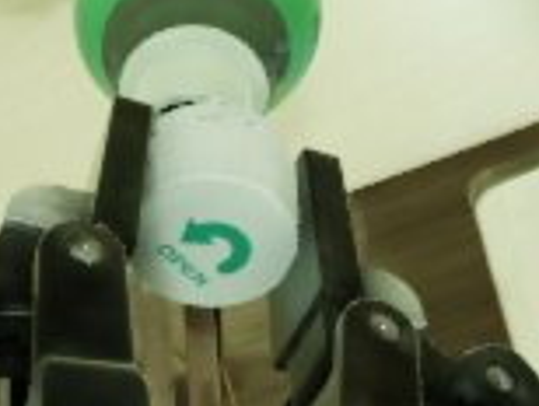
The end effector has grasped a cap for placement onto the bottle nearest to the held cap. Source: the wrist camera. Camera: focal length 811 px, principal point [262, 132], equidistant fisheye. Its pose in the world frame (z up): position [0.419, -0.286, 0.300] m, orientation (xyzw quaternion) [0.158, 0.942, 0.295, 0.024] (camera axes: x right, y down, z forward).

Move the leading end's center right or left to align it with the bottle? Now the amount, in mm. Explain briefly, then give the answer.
Leading end at [211, 172], bottle at [191, 148]
Gap along the axis ≈ 10.6 mm
Pushed straight on, it lands at [211, 139]
Its miss has a component of 20.3 px right
Scale that way ≈ 5.1 px/mm
Offset = 20.3 / 5.1 = 4.0 mm
Answer: Left, 4.0 mm
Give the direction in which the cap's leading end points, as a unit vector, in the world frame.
[-0.01, 0.00, -1.00]
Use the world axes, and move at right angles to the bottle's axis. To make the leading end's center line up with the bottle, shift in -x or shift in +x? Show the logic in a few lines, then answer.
Move right ≈ -4.0 mm, along [-0.93, 0.37, 0.00]
Move away from the camera ≈ 2.2 mm, along [0.37, 0.93, 0.00]
x: -4.0 × -0.93 + 2.2 × 0.37 = 4.5 mm
Answer: +x
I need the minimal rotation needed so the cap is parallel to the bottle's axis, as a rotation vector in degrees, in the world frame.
[0, 0, 0]
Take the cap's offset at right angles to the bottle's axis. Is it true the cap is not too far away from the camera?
Yes
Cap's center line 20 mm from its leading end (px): [210, 245]
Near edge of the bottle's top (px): [192, 92]
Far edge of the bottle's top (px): [190, 198]
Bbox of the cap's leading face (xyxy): [129, 102, 294, 233]
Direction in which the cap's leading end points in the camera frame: [-0.04, -0.57, 0.82]
